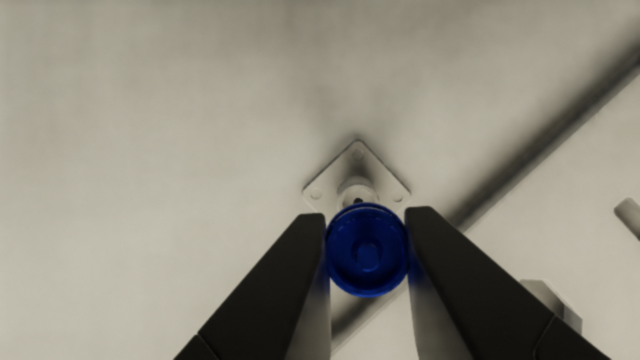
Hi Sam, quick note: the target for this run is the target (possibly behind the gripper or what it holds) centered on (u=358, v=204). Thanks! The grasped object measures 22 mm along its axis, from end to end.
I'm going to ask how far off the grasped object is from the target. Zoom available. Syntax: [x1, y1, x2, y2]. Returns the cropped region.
[300, 160, 470, 330]
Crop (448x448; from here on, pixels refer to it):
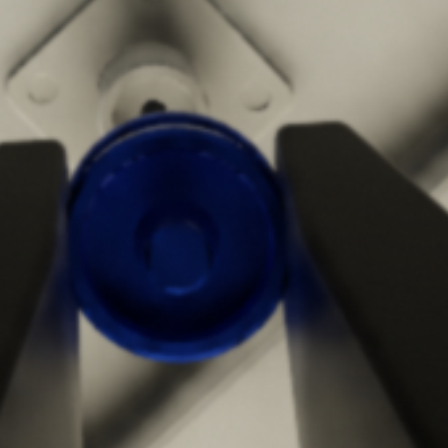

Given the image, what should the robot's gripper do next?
Tilt the grasped object's tail end 6.0° down in the image, pivoting on its leading end. Shift the grasped object 0.9 mm left and 5.0 mm up in the image. Then push it straight on.

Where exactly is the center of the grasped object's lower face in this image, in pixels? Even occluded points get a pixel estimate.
[173, 221]

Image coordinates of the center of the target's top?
[154, 117]

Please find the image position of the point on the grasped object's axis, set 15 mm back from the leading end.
[176, 245]

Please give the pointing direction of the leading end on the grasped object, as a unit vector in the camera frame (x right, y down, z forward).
[0.06, 0.01, 1.00]

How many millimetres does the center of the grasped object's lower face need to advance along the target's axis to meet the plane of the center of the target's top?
Hard to tell when looking along the axis: probably 3 to 16 mm. A look from the side would settle it.

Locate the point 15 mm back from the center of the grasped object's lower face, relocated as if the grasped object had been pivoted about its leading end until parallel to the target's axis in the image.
[184, 273]

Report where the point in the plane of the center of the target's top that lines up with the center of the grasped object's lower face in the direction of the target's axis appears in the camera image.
[166, 185]

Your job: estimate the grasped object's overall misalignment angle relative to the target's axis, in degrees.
6.3
